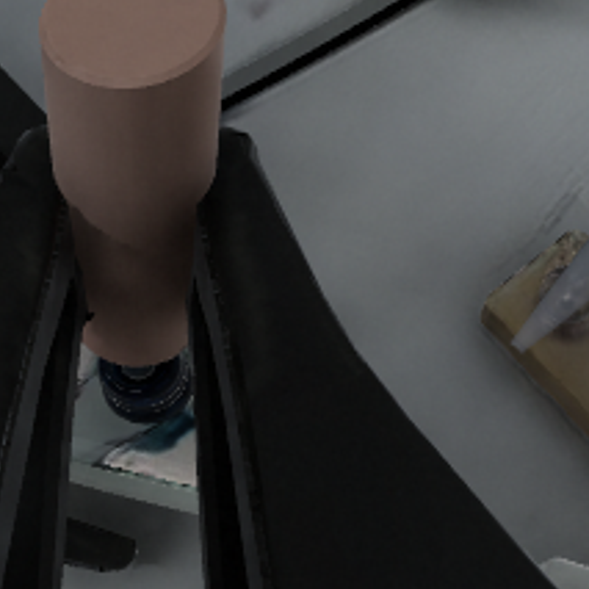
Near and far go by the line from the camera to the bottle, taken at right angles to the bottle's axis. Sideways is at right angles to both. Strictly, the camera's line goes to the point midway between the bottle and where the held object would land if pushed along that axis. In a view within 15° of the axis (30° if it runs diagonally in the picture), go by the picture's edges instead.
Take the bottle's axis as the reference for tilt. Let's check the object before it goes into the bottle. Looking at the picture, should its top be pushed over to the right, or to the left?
Left
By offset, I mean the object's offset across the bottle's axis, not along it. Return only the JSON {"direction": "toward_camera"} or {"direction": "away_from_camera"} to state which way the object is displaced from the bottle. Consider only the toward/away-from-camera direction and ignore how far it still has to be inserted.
{"direction": "toward_camera"}
